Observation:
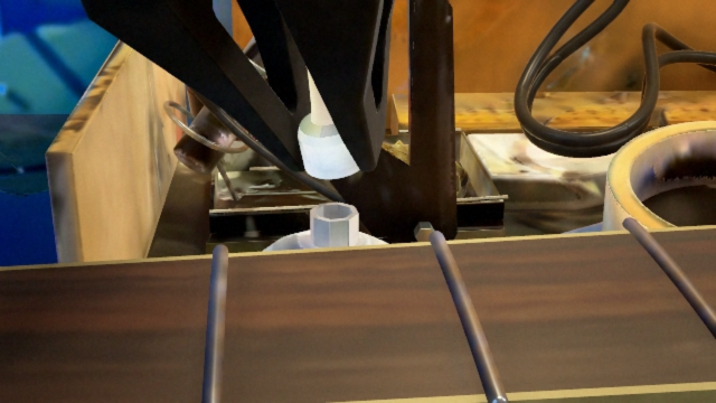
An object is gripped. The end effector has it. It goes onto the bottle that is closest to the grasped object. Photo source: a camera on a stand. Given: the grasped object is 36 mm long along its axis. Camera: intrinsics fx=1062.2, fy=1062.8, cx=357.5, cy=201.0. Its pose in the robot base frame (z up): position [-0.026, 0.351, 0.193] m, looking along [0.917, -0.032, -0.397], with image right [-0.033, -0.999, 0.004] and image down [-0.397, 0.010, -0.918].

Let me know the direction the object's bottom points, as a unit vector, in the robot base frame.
[0.19, -0.17, -0.97]

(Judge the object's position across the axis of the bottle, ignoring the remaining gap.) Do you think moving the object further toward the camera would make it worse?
No

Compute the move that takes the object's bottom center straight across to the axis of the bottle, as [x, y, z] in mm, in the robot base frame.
[-2.7, 0.7, 0.0]

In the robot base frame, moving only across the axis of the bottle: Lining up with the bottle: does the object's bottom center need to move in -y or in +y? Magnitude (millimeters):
+y, 0.7 mm

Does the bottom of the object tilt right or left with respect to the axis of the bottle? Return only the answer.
right

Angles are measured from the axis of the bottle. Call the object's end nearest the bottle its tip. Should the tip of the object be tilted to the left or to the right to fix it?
The tip should be tilted to the left.

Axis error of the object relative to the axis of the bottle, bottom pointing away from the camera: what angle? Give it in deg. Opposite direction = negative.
11.1

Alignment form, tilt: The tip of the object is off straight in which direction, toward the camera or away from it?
The tip is off straight by 11.1° away from the camera.

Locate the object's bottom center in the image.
(336, 160)

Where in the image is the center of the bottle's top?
(334, 211)

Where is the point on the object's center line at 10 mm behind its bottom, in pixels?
(329, 126)

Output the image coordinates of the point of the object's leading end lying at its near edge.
(337, 178)

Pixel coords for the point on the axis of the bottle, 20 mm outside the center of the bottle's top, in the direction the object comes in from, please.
(333, 137)

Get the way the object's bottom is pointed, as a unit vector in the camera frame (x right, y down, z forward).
[0.16, 0.81, 0.56]

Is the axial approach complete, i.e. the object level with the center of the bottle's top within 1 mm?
no

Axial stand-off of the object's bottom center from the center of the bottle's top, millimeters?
12.7 mm

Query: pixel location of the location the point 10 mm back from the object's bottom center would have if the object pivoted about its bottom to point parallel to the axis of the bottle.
(336, 123)

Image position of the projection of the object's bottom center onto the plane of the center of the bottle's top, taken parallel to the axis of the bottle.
(336, 207)
